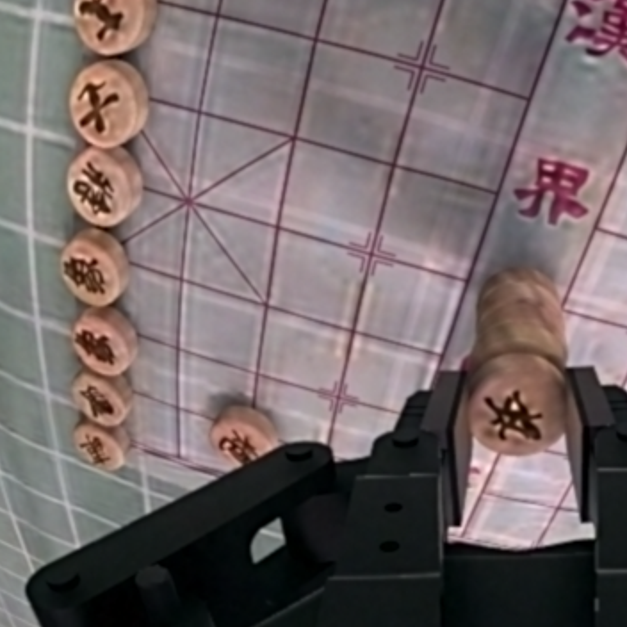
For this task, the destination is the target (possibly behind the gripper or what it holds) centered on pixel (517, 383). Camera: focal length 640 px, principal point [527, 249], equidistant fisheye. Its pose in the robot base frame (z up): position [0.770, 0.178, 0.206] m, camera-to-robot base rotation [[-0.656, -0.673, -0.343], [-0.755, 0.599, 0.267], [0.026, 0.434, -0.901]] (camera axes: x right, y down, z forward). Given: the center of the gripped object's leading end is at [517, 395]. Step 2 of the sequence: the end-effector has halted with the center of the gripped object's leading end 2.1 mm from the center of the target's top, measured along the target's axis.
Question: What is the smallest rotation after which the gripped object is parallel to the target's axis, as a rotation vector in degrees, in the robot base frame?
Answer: [-5, -6, 0]
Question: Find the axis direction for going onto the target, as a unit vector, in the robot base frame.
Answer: [0.00, 0.00, -1.00]
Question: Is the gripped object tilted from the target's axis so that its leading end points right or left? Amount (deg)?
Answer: left, 0.2°
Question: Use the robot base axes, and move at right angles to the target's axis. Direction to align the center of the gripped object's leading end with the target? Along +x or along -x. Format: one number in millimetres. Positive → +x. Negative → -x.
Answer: 2
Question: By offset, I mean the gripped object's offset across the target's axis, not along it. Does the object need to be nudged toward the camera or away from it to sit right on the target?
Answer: Toward it
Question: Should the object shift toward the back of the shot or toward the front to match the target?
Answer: Toward the front
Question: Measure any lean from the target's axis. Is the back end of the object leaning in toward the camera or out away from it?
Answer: toward
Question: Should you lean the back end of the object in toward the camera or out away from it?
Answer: away
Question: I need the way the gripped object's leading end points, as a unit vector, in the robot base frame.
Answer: [-0.10, 0.09, -0.99]
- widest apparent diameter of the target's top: 99 px
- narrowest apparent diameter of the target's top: 78 px
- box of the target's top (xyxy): [467, 341, 567, 420]
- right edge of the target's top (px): [567, 381]
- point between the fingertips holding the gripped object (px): [518, 416]
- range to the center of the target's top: 16.0 cm
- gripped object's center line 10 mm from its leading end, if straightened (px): [518, 421]
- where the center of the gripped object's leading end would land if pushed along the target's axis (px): [517, 390]
